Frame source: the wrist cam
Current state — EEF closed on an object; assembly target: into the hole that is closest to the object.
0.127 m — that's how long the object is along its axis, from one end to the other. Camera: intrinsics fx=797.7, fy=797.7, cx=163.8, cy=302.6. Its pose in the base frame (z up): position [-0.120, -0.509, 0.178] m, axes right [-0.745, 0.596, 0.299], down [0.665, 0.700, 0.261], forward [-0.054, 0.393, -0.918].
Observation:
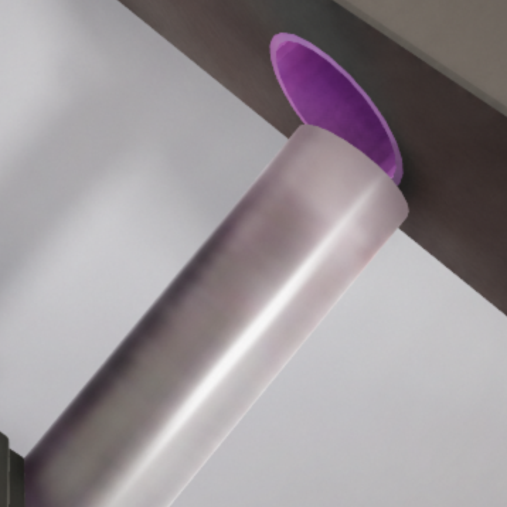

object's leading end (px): (357, 165)
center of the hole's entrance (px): (334, 114)
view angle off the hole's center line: 69°
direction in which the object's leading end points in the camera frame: [0.64, -0.77, 0.04]
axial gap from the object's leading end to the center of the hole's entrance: 2.9 mm
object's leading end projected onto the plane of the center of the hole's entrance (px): (372, 152)
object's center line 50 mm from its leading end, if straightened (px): (101, 395)
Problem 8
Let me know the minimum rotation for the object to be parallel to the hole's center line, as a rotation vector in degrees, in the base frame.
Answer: [0, 3, -8]
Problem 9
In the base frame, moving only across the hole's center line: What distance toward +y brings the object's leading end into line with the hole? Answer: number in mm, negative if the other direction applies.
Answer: -6.9
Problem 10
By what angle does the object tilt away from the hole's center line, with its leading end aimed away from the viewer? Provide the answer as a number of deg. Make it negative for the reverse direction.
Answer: -1
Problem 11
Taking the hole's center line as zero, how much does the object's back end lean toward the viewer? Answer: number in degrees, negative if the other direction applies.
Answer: -1
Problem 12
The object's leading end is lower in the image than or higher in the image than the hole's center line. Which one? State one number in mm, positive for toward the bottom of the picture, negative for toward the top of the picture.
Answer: 8.0
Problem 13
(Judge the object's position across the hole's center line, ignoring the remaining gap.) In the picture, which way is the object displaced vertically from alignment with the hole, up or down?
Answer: Down
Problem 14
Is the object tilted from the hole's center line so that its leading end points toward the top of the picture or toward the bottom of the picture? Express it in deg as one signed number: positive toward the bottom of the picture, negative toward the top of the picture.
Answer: -9
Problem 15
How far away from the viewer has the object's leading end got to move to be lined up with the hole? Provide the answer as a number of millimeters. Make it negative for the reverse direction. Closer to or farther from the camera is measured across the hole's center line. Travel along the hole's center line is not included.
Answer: 1.2
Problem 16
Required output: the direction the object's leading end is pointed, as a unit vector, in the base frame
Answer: [-0.99, -0.14, -0.05]
